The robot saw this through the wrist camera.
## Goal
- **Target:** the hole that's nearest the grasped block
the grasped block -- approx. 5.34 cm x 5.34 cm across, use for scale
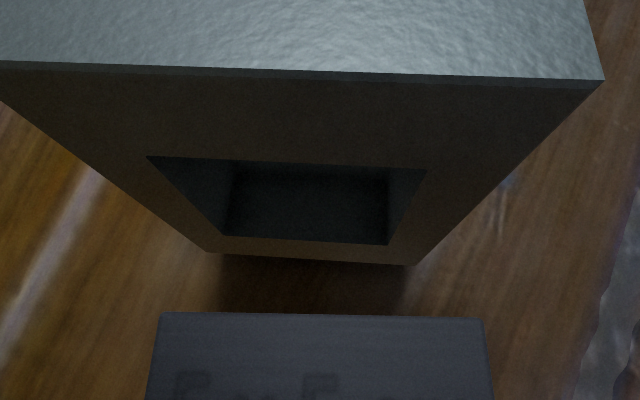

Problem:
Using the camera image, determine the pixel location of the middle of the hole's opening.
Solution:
(296, 211)
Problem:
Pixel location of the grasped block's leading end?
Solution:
(322, 323)
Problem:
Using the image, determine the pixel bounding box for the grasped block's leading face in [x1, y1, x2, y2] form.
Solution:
[158, 310, 485, 330]
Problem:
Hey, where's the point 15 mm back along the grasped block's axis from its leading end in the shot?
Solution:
(320, 396)
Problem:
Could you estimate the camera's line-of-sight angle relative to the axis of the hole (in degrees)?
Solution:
70.3°
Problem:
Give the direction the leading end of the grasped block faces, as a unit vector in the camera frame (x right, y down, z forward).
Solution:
[0.02, -0.93, 0.38]
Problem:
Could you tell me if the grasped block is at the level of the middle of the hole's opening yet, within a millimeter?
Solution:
no
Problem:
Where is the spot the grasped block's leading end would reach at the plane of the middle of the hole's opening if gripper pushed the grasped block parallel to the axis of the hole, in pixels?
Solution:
(330, 208)
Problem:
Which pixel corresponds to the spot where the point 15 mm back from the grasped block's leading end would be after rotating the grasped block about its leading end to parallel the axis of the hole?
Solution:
(317, 396)
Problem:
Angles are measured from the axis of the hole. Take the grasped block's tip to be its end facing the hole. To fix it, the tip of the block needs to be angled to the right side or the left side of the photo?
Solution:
It needs to be angled to the right side.
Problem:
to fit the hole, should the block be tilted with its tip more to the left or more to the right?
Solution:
right
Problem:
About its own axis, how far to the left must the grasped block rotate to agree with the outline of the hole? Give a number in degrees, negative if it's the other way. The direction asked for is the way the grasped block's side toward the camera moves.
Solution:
0.7
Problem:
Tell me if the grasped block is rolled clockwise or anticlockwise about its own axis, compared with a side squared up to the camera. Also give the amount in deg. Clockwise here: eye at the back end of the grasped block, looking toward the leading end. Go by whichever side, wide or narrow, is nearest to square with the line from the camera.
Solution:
anticlockwise, 1.0°
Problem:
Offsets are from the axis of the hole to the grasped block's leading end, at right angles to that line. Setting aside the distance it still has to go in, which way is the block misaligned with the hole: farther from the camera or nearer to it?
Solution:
Nearer
